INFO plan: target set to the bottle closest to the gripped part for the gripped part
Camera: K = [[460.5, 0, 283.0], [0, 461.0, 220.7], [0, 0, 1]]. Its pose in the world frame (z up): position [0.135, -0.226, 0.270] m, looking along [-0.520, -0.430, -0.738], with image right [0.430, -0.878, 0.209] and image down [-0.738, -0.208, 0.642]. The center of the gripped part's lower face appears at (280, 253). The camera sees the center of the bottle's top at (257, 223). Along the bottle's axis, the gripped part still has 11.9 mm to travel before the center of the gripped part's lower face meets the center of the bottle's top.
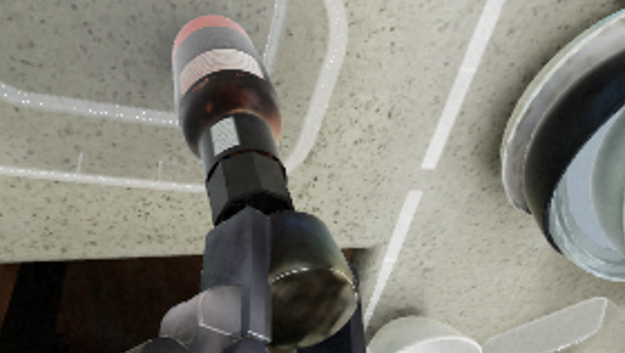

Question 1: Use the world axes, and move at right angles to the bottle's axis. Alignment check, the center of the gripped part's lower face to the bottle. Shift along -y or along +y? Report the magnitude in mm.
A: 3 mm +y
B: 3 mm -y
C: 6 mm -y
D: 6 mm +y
D
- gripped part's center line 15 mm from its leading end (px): (294, 287)

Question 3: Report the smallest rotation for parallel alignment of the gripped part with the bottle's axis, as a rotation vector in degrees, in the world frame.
[-1, -4, 0]

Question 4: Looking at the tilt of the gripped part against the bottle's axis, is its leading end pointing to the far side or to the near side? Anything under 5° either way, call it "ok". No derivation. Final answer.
ok
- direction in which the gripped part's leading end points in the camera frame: [-0.26, -0.59, 0.76]
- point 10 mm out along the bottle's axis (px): (262, 244)
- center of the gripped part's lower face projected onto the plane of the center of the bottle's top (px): (273, 228)

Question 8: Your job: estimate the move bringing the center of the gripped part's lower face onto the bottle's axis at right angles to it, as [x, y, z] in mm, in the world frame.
[0.5, 6.3, 0.0]

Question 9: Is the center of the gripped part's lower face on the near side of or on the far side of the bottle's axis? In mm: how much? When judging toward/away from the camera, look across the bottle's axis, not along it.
4 mm to the far side

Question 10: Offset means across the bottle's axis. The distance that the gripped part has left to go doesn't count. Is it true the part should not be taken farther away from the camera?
Yes

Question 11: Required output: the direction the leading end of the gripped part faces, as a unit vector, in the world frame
[-0.07, 0.03, -1.00]
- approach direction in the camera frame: [-0.21, -0.64, 0.74]
